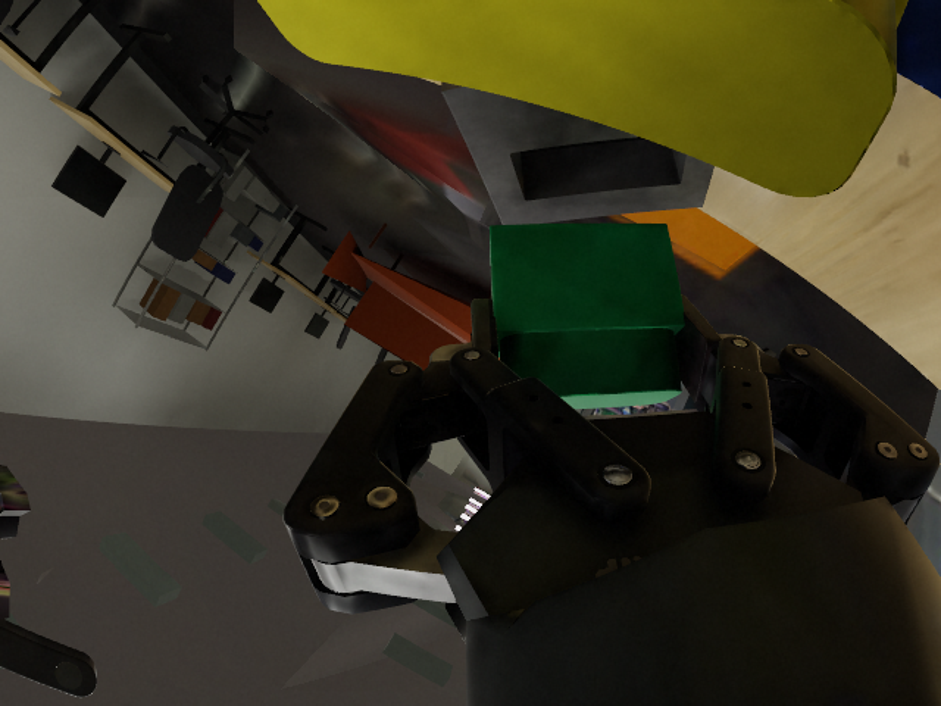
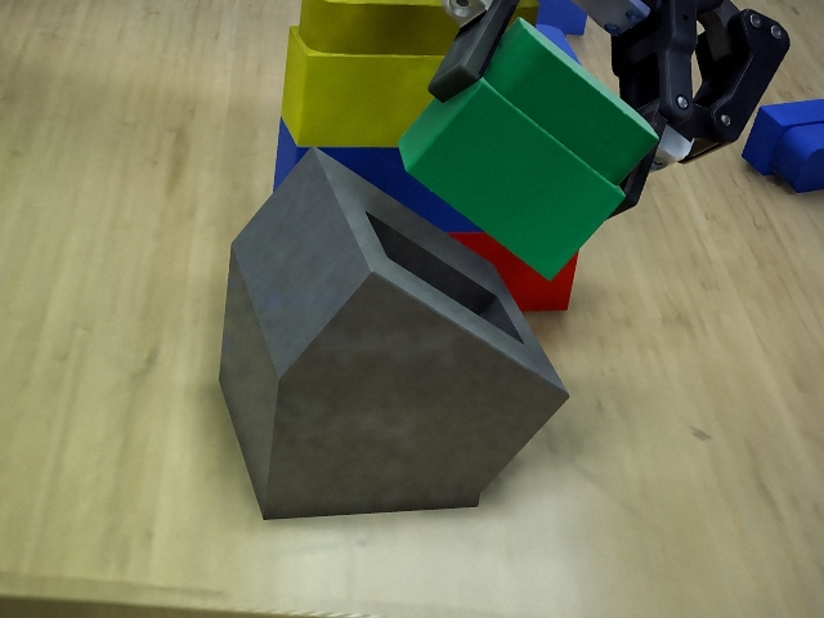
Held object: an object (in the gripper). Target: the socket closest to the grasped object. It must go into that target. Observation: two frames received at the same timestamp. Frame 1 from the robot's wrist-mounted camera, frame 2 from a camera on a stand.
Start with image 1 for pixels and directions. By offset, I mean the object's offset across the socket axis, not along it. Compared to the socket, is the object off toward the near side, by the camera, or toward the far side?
Toward the far side, 7.7 mm.

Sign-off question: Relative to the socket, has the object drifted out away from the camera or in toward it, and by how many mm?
Out away from the camera, 7.7 mm

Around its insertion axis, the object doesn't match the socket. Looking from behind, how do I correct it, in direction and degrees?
Counter-clockwise by 13°

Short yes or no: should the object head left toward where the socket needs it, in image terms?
No

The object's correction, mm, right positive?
14.4 mm

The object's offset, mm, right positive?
-14.4 mm
